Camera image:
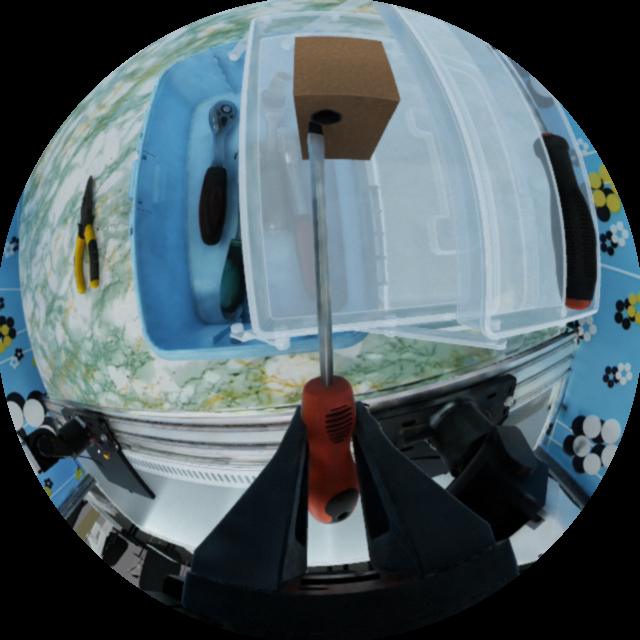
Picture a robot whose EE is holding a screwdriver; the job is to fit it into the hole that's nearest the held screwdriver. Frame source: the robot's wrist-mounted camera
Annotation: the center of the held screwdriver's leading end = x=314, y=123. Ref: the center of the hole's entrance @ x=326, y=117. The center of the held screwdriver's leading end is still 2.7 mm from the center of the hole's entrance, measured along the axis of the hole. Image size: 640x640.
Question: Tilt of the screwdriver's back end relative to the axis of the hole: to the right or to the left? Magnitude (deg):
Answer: 0 deg
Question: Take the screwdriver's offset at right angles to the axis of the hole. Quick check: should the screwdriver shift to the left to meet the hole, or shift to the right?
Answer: It should shift to the right.
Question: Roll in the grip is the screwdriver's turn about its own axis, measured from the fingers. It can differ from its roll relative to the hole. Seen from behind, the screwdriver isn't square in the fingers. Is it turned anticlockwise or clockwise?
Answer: clockwise
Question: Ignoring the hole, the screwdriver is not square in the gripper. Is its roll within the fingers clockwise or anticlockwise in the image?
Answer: Clockwise
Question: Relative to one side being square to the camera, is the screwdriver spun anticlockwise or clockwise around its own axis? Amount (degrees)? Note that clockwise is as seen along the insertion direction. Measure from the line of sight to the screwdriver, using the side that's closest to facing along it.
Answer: 26 deg clockwise
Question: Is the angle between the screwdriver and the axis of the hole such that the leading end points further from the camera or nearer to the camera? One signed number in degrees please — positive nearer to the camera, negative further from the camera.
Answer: 1
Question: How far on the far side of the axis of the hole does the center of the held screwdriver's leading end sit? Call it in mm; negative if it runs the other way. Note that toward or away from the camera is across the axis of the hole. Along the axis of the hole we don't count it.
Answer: 0.1
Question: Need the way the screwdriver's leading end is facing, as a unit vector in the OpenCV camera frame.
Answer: [-0.04, -0.97, -0.23]
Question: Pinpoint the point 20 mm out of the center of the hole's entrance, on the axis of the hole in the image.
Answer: x=329, y=158
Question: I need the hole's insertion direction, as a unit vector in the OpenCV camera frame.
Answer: [-0.04, -0.98, -0.22]
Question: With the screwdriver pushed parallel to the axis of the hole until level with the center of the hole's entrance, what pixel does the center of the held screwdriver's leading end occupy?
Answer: x=314, y=118
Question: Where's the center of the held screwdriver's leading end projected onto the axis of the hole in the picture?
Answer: x=326, y=122
